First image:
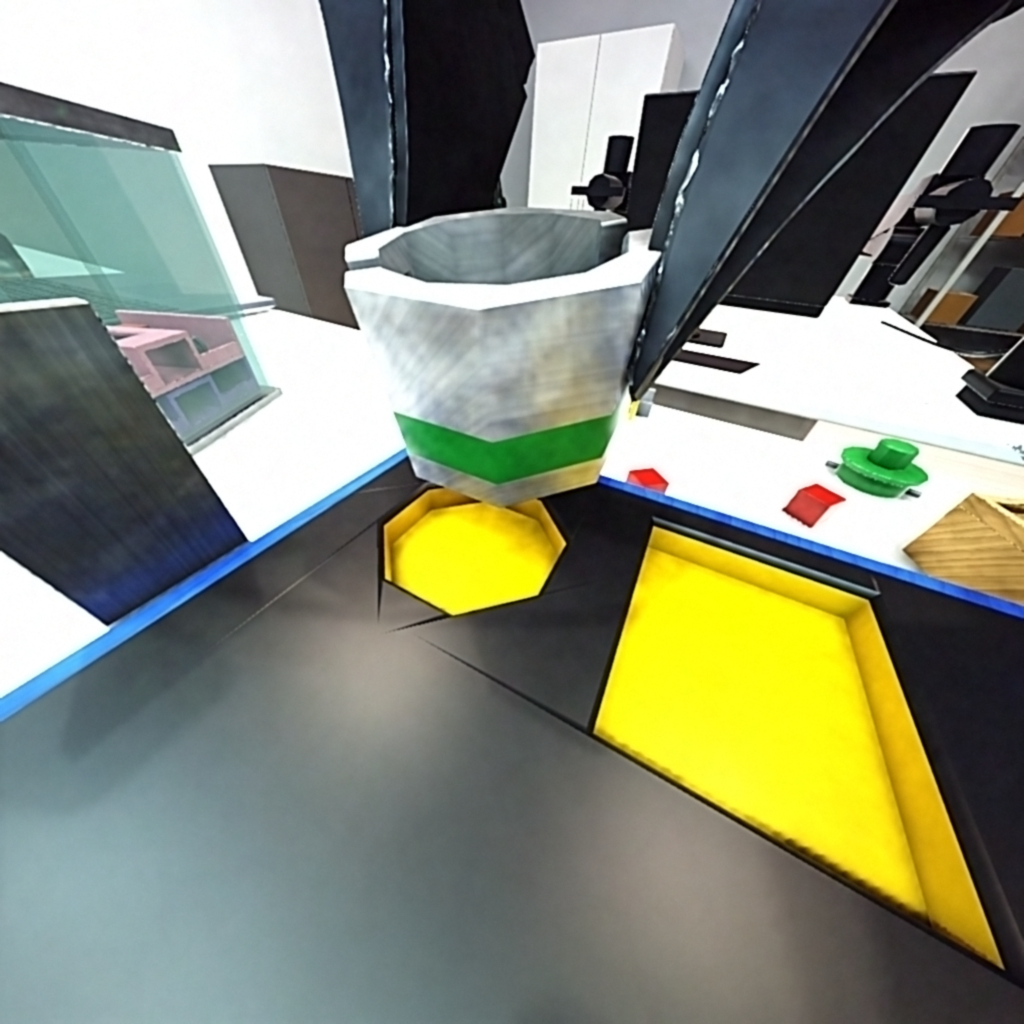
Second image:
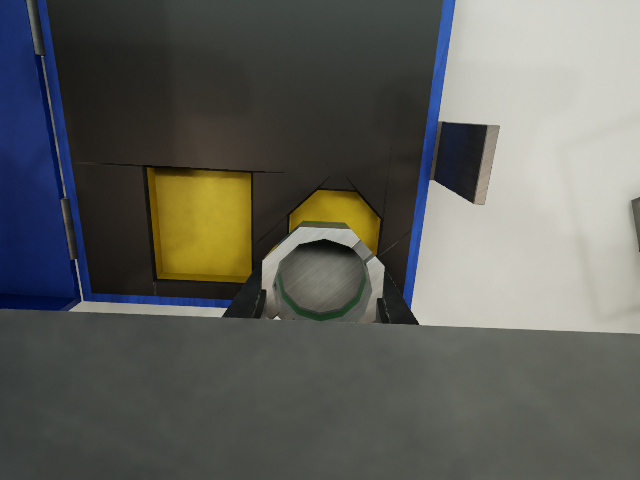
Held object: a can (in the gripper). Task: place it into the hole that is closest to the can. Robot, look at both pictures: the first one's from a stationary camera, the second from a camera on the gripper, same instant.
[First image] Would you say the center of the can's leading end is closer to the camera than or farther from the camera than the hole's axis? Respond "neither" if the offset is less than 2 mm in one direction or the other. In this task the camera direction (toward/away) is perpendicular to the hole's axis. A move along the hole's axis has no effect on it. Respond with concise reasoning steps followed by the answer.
The first image: leading end at (512, 425), hole at (475, 529)
The second image: leading end at (321, 270), hole at (333, 236)
Let g be the gap along the axis, d the offset away from the first image's camera, and s the offset to the right in the first image
s ≈ 8.1 mm
In the first image it looks 21.2 mm out along the axis: 0.72 g + 0.69 d - 0.05 s = 21.2
In the second image it looks 13.9 mm out along the axis: 0.31 g + 0.89 d + 0.34 s = 13.9
Solving: g = 27.0 mm, d = 3.1 mm
Answer: Farther

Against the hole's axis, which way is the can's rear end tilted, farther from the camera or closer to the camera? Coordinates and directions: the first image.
Closer

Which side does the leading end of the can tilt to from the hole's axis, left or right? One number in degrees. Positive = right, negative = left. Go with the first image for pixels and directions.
6
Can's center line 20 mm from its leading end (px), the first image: (506, 320)
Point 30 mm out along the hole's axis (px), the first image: (471, 416)
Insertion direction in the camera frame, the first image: [-0.05, 0.75, 0.65]
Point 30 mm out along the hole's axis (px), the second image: (335, 259)
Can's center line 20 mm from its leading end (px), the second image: (322, 281)
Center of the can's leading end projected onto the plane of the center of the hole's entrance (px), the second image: (321, 248)
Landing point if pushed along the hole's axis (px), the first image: (506, 521)

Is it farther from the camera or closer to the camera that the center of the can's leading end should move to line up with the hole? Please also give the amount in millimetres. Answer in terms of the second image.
6.2 mm closer

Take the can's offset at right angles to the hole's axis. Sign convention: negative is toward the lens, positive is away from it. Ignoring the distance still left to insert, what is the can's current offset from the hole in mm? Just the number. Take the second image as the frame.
6.2
